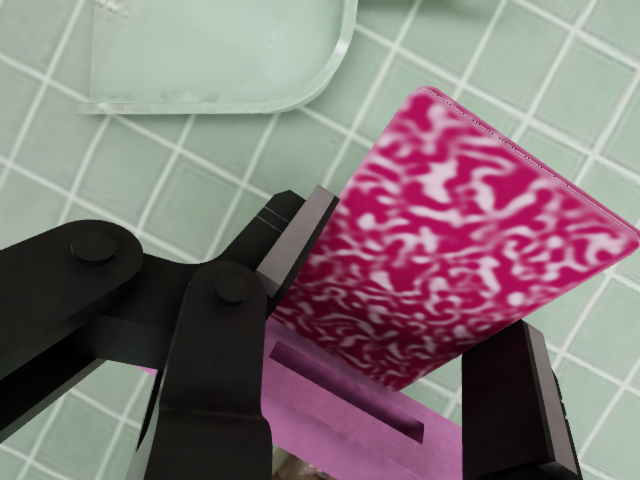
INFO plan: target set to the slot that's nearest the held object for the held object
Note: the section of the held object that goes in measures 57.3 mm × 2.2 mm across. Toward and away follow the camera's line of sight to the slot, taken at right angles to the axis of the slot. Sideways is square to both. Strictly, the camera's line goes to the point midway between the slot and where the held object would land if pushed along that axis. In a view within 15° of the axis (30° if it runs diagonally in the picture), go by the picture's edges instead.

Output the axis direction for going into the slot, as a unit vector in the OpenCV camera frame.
[-0.41, 0.67, 0.61]
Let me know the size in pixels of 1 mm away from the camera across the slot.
2.3
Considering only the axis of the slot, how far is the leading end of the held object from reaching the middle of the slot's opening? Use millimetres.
7 mm
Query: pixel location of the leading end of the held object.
(328, 350)
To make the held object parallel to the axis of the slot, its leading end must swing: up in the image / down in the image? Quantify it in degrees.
Down, 4 degrees
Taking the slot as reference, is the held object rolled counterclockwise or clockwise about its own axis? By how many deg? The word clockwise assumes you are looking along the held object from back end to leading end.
0 degrees
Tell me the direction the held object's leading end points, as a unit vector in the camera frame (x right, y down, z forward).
[-0.45, 0.62, 0.64]
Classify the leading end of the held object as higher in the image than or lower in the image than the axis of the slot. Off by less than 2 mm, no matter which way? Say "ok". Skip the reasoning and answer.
Higher
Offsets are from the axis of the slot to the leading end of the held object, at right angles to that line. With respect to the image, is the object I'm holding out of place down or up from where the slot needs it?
up
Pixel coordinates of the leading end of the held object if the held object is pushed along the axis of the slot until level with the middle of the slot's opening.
(320, 359)
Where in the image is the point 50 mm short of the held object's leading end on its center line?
(416, 271)
